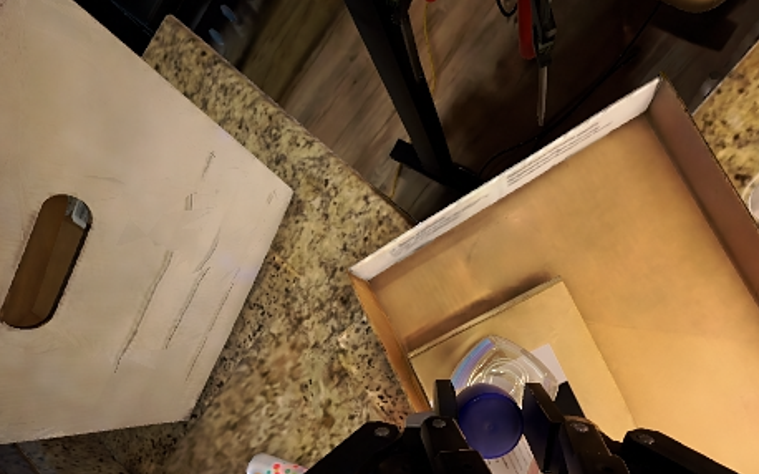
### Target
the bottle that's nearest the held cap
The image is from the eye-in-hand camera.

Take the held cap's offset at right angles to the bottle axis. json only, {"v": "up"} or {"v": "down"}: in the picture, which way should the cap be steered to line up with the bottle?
{"v": "up"}
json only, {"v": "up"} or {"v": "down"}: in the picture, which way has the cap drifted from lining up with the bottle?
{"v": "down"}
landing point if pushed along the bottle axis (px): (484, 408)
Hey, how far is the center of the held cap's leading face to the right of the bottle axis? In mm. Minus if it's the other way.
-5.1
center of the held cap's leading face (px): (481, 413)
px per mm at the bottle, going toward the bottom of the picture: 1.9
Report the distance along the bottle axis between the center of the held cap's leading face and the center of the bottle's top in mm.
Hard to tell from nearly end-on: about 11 to 33 mm. A look from the side would settle it.
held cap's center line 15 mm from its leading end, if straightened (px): (478, 418)
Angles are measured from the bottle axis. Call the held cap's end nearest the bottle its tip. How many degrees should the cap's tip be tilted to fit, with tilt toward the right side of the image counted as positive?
14°
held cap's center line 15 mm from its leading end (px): (487, 422)
